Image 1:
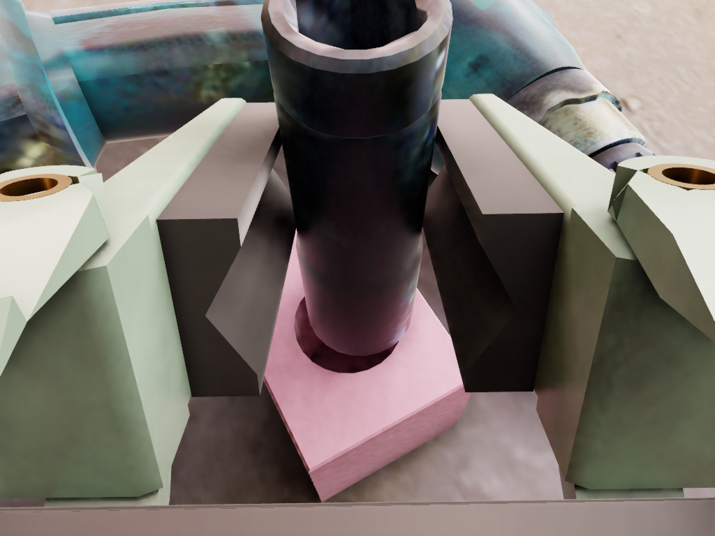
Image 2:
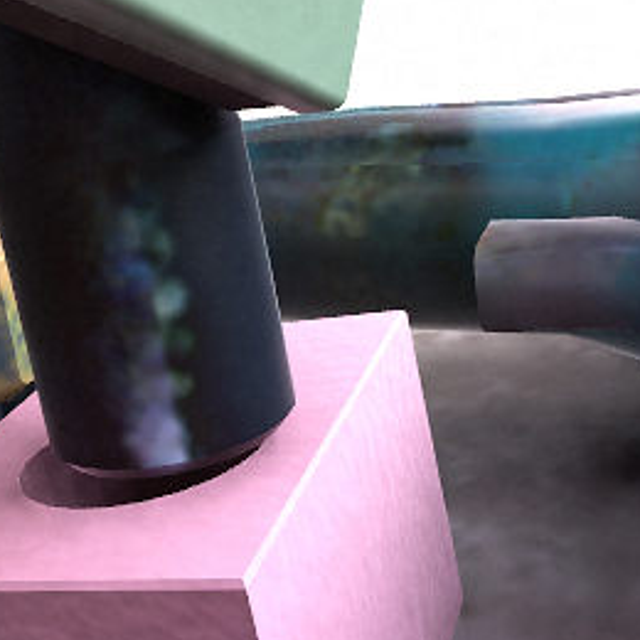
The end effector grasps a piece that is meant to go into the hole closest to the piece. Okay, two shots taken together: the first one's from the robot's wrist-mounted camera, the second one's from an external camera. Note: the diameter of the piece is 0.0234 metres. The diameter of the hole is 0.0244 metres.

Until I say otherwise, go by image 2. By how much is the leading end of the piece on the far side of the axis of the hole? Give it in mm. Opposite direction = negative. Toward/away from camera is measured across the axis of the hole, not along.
-1.0
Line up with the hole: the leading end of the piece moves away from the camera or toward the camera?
Away
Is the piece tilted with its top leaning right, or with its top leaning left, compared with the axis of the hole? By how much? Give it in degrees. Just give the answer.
Right, 1°
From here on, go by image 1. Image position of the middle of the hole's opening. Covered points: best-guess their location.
[348, 321]
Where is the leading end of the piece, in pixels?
[360, 310]
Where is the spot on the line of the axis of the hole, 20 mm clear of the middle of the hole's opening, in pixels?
[344, 277]
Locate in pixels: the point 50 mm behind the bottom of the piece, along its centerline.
[358, 155]
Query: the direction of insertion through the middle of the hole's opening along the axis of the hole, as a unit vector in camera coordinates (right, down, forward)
[0.02, 0.51, 0.86]
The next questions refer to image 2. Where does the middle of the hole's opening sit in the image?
[142, 449]
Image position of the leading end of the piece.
[175, 432]
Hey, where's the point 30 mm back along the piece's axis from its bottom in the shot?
[106, 121]
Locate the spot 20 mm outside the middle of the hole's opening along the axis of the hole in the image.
[92, 250]
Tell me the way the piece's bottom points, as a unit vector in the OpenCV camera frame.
[0.22, 0.96, 0.19]
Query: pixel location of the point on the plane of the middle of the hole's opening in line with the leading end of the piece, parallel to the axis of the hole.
[177, 445]
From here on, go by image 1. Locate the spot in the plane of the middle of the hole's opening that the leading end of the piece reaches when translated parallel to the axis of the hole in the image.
[360, 312]
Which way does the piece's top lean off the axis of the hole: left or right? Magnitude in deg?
Right, 1°
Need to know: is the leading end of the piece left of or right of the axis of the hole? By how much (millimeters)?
Right, 2.8 mm
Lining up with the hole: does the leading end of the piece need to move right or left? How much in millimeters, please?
Left, 2.8 mm
